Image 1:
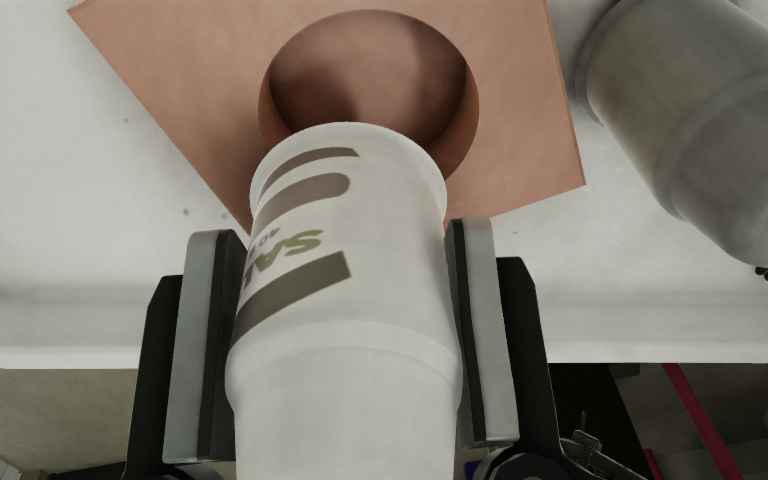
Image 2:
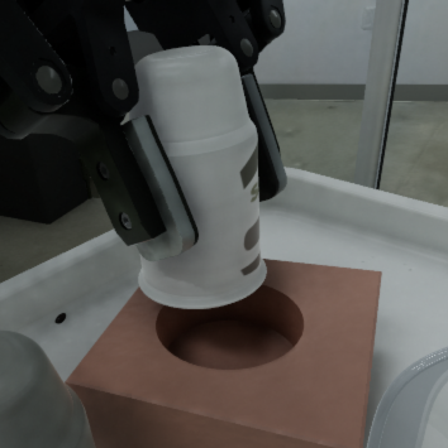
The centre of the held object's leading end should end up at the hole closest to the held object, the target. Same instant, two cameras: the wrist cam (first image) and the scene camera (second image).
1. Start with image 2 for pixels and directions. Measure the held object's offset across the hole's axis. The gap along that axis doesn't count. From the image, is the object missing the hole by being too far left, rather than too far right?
Yes
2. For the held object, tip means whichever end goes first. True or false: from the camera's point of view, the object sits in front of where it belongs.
False
